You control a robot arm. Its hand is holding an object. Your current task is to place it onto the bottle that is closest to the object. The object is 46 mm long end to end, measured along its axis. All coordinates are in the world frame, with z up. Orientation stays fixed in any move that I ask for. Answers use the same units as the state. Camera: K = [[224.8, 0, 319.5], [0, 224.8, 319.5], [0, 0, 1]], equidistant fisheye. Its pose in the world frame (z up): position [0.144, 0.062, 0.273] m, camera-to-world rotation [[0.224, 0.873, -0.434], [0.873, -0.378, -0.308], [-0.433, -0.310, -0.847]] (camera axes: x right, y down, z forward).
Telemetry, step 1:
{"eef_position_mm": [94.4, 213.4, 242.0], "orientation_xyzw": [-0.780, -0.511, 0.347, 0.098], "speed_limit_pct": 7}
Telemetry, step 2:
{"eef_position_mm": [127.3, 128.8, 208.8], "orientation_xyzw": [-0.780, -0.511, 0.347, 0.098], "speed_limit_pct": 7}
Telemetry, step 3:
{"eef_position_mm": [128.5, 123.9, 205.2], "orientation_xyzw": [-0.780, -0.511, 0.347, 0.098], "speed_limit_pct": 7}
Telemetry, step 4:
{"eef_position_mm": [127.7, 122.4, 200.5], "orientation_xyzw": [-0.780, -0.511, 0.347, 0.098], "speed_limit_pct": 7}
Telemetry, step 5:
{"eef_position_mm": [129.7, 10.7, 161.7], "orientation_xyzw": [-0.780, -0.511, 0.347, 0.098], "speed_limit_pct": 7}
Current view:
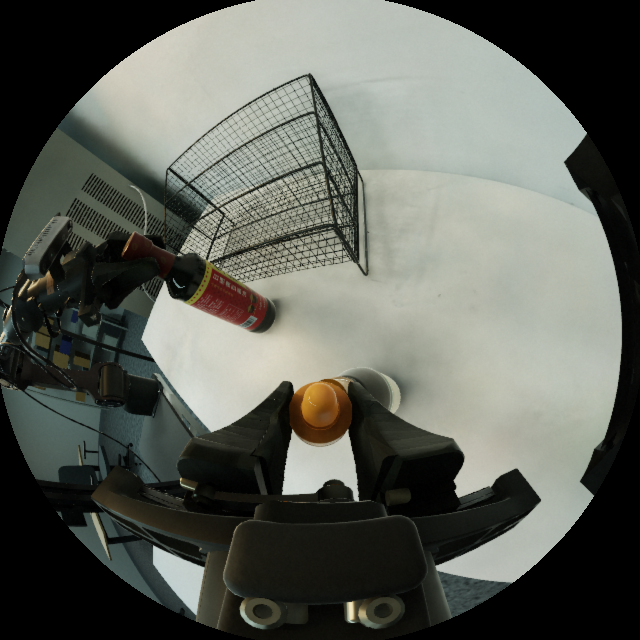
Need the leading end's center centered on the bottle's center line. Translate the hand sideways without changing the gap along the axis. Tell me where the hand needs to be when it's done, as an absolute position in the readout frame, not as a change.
[119.7, 12.3, 161.7]

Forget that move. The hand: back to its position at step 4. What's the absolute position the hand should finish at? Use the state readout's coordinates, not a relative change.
[127.7, 122.4, 200.5]
